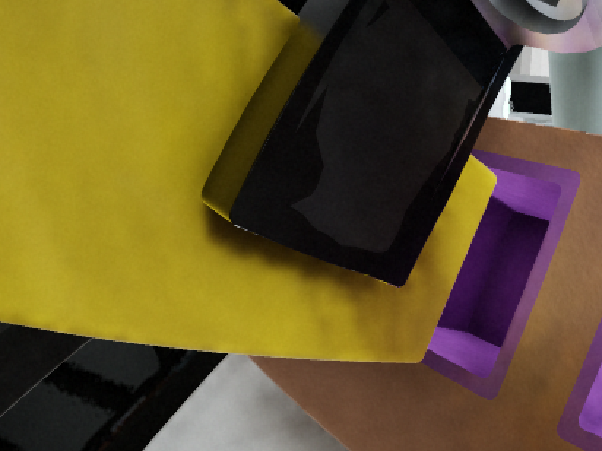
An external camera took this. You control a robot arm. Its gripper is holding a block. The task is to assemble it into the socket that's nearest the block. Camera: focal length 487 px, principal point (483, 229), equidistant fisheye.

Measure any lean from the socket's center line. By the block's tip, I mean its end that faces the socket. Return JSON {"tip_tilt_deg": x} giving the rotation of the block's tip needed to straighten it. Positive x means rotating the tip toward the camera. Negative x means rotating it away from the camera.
{"tip_tilt_deg": 6}
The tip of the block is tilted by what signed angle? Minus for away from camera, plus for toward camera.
-6°
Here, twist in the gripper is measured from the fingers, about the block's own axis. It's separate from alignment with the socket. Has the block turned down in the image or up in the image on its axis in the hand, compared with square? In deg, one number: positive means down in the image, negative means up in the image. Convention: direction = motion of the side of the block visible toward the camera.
-1
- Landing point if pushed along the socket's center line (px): (422, 252)
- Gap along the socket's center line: 7.5 mm
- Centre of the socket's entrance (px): (452, 254)
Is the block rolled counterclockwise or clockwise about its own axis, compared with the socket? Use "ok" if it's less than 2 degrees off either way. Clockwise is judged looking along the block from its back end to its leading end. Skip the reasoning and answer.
ok
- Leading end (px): (393, 241)
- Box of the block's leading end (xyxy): [306, 138, 502, 365]
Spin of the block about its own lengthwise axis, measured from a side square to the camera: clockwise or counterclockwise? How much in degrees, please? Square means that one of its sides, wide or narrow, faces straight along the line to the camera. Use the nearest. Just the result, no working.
Clockwise, 3 degrees
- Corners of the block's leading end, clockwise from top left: (371, 138), (502, 176), (423, 365), (306, 293)
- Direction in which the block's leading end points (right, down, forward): [0.43, 0.24, 0.87]
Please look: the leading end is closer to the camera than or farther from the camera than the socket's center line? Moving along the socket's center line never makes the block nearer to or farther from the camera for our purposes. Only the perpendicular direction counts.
Farther
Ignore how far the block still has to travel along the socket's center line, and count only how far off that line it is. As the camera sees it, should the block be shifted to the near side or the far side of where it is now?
the near side
